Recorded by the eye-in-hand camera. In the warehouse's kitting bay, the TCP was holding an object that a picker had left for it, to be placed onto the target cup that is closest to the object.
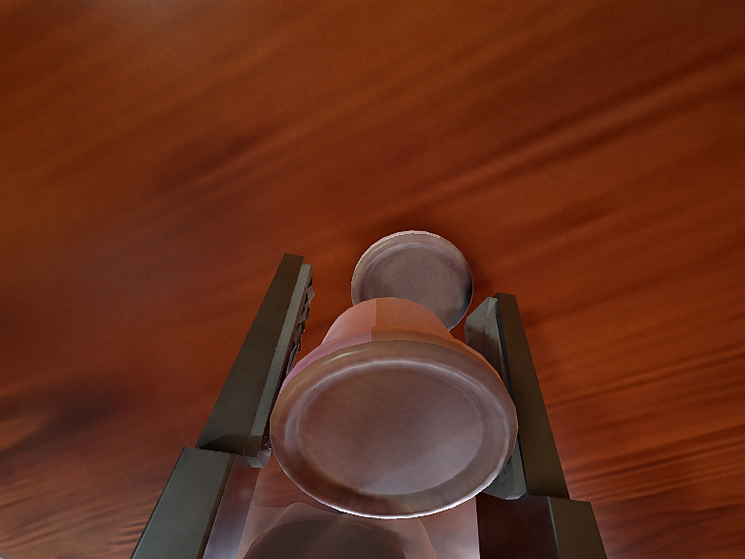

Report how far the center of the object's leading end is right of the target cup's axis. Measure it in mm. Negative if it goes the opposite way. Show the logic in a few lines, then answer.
Leading end at (387, 350), target cup at (412, 294)
Gap along the axis ≈ 30.2 mm
Pushed straight on, it lands at (385, 294)
Its miss has a component of 26.8 px left
Scale that way ≈ 3.0 px/mm
Offset = 26.8 / 3.0 = 8.9 mm
Answer: -8.9

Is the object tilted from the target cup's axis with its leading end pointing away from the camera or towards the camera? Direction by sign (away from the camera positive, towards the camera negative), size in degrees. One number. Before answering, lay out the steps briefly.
Leading end at (387, 350)
20 mm back along its center line: (391, 418)
If it were straight, that would be at (389, 418)
The difference has a component of 0.1 px towards the camera
At about 4.02 px/mm, that's 0.1 / 4.02 = 0.0 mm
Its tail end leans asin(0.0 / 20) = 0° that way
Answer: 0

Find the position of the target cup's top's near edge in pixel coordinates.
(405, 234)

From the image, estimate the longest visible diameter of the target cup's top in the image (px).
124 px

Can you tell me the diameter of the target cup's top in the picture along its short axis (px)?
109 px

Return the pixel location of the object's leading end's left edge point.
(326, 357)

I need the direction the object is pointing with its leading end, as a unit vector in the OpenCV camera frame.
[0.01, -0.40, 0.92]

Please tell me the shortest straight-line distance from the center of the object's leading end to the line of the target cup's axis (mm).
9.0 mm

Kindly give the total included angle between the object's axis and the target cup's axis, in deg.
1°
